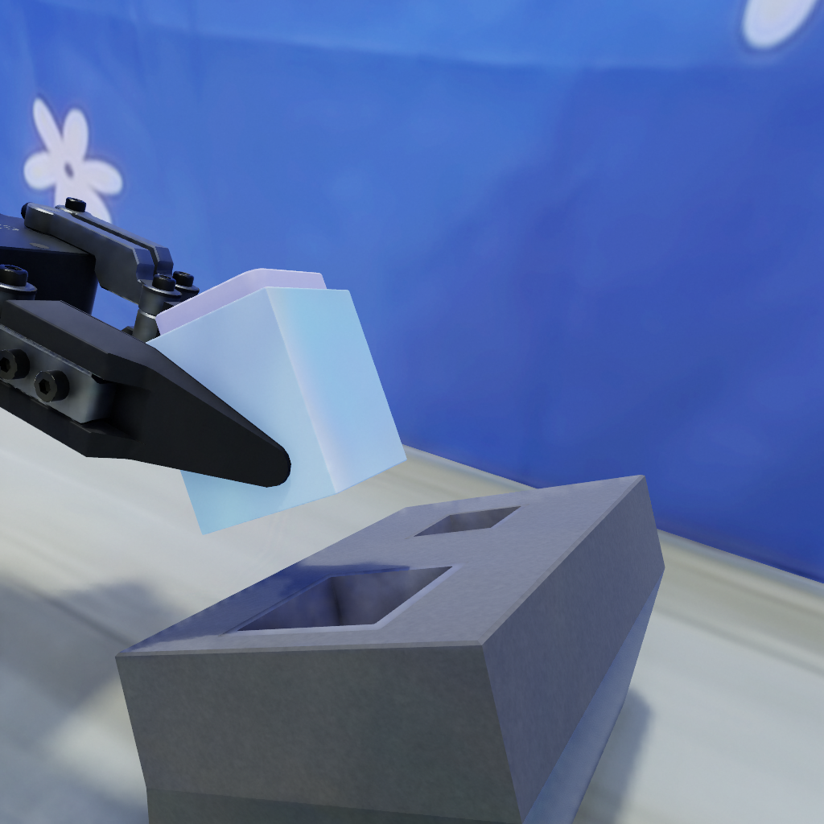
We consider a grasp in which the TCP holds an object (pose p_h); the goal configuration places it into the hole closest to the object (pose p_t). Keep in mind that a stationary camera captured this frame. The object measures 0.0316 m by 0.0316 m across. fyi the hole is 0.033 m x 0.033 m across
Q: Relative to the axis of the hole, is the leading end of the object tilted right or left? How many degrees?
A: Right, 6°
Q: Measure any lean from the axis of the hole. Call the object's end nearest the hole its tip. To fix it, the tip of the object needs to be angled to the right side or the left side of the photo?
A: It needs to be angled to the left side.
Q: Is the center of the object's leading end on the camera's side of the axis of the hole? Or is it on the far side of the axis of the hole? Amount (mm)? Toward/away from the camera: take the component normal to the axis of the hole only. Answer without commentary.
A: Camera's side, 2.3 mm
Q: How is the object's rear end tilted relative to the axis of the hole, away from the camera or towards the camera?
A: Away
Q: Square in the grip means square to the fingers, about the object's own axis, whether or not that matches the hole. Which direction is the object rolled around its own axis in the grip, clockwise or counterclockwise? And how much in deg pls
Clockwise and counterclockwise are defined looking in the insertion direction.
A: Clockwise, 1°
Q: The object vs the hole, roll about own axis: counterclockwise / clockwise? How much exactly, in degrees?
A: Counterclockwise, 5°
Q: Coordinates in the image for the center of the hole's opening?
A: [349, 597]
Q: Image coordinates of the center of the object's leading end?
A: [310, 495]
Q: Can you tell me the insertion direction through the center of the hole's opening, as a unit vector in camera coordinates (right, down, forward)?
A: [0.22, 0.97, 0.03]
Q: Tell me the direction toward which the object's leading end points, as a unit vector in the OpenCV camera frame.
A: [0.32, 0.95, 0.00]
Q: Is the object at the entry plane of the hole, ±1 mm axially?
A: No
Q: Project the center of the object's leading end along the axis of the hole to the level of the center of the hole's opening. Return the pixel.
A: [335, 603]
